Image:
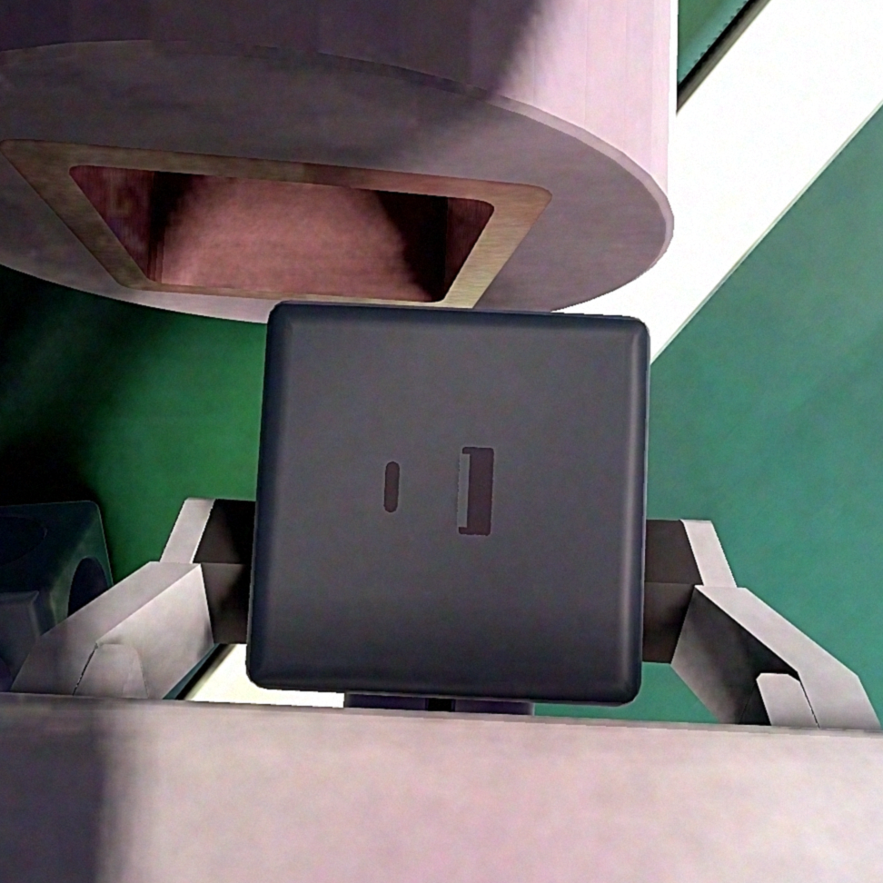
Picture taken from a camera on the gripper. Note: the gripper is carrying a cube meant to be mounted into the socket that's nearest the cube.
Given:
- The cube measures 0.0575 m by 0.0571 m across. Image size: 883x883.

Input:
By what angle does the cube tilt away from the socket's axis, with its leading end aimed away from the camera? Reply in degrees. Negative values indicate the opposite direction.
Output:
0
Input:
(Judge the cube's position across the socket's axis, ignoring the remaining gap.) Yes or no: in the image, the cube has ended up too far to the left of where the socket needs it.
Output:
No
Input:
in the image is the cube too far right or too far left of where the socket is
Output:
too far right
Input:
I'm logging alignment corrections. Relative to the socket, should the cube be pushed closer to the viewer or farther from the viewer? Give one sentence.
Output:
It should be pushed closer to the viewer.
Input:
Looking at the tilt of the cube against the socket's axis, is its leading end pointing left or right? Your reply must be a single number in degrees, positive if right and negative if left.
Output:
0
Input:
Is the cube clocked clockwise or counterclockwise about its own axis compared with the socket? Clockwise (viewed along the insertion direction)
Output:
Counterclockwise
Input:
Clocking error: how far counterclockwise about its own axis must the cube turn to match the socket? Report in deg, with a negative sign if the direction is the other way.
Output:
-8
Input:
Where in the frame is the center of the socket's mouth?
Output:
x=294, y=248
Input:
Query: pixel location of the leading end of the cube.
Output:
x=455, y=338
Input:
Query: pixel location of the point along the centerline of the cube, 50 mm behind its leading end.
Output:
x=442, y=621
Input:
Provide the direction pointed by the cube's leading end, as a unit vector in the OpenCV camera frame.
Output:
[0.05, -1.00, 0.08]
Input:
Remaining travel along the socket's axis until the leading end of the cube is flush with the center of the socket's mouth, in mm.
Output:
12 mm
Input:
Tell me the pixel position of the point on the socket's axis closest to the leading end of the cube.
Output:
x=290, y=317
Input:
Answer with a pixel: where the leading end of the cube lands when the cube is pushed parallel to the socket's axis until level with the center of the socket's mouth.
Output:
x=458, y=274
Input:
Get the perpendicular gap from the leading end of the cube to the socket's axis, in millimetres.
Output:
30 mm
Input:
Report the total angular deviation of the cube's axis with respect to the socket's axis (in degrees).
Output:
1°
